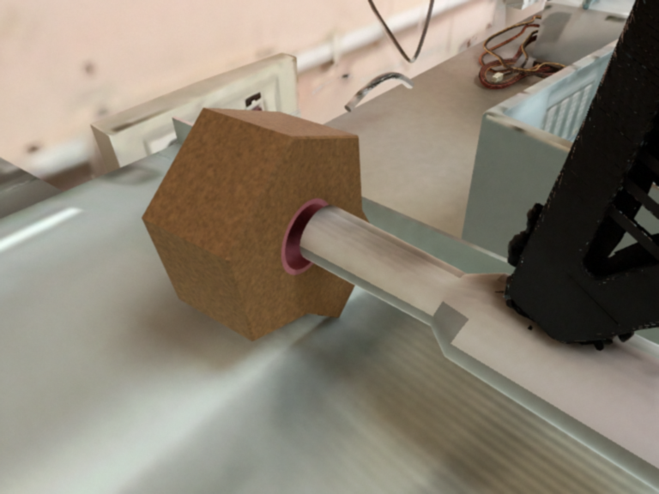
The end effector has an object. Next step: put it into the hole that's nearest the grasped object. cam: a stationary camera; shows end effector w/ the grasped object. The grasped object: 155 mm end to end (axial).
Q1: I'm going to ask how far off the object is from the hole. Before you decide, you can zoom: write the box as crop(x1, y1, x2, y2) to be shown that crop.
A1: crop(170, 90, 530, 450)
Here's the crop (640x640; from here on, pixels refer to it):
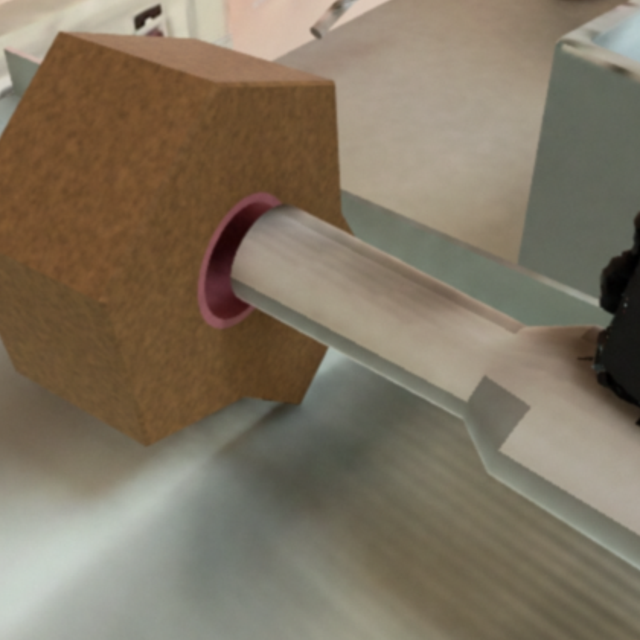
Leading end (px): (266,251)
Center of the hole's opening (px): (245,260)
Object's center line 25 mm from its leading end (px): (405,327)
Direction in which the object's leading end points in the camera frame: [-0.77, -0.43, 0.46]
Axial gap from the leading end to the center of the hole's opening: 2 mm
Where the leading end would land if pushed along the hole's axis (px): (253,246)
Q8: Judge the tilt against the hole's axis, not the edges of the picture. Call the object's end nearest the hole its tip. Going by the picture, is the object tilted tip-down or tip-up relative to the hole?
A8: tip-up
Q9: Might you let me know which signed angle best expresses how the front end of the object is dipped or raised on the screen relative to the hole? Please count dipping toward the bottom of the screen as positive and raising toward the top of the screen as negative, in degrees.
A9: -5°
